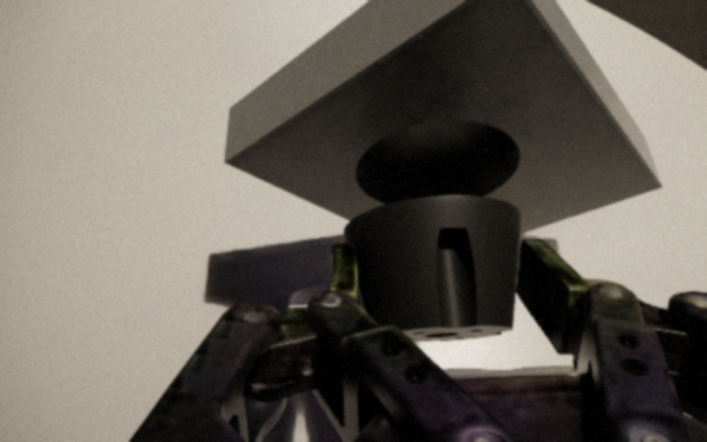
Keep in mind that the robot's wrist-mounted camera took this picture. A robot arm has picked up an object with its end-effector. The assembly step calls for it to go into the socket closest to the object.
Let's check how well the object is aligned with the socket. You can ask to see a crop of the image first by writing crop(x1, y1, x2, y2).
crop(150, 0, 570, 420)
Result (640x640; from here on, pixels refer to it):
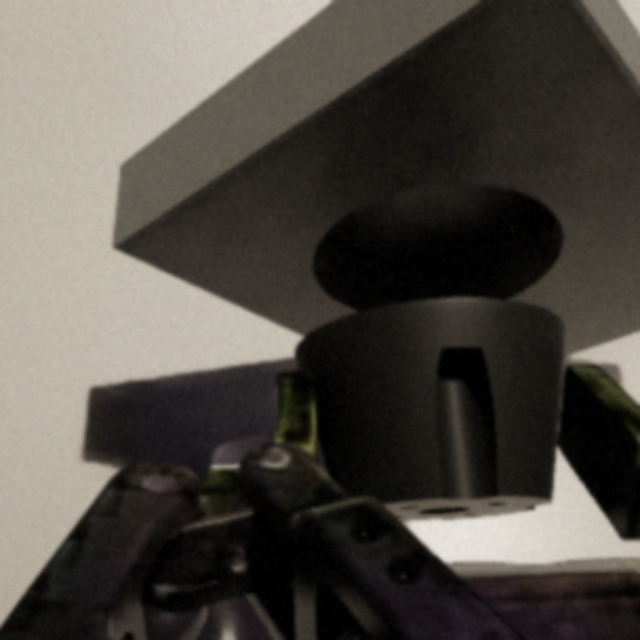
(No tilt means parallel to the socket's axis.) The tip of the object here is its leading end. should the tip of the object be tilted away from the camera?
yes
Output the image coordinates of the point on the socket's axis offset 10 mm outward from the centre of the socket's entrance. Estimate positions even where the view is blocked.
(439, 294)
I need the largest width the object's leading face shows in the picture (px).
271 px
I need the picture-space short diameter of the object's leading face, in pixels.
83 px
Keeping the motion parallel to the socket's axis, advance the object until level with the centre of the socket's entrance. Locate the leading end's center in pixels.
(415, 246)
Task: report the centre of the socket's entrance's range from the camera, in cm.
20.2 cm
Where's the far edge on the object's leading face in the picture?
(432, 382)
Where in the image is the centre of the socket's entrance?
(435, 261)
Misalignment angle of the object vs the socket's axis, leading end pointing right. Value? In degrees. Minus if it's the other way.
1
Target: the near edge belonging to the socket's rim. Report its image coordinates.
(428, 186)
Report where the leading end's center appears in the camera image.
(427, 348)
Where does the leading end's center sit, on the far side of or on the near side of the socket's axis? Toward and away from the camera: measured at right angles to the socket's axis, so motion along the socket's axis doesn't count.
near side
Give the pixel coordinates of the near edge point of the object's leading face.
(419, 300)
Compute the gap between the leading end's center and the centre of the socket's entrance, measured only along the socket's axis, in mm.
29 mm
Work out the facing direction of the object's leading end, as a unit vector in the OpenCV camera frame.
[-0.05, -0.94, 0.33]
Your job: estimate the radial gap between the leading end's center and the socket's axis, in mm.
10 mm
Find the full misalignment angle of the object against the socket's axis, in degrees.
7°
